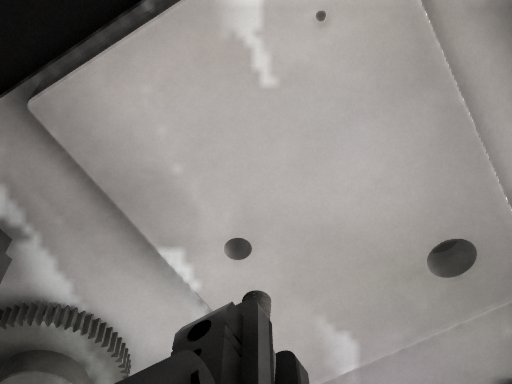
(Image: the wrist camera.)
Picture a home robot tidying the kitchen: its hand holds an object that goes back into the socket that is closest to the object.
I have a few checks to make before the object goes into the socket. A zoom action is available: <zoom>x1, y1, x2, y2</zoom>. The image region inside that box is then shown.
<zoom>200, 190, 350, 340</zoom>
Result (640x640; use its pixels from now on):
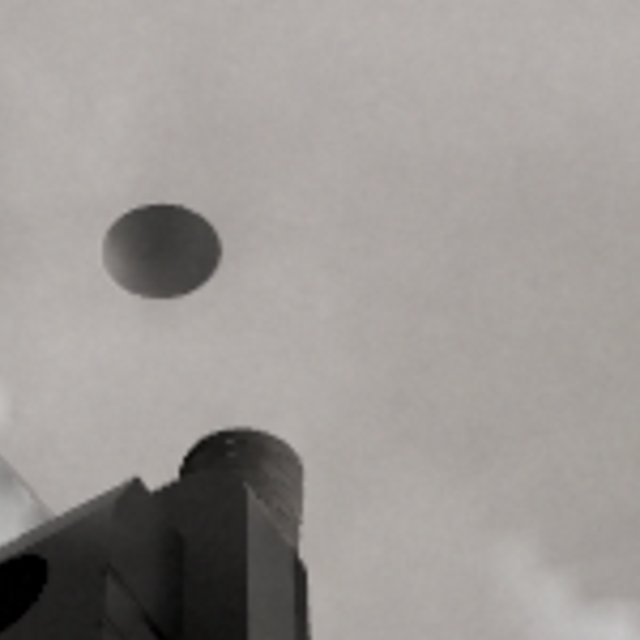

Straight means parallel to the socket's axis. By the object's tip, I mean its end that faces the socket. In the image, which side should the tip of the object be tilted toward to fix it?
Left

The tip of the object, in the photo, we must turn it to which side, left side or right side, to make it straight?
left

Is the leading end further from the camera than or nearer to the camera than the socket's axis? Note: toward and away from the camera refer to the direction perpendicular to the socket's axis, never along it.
nearer

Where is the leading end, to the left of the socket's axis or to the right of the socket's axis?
right
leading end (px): [242, 475]
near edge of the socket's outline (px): [157, 205]
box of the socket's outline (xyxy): [102, 206, 218, 298]
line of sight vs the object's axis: 41°
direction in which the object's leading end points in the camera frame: [0.08, -0.50, 0.86]
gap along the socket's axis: 29.7 mm
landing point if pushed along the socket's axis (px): [221, 202]
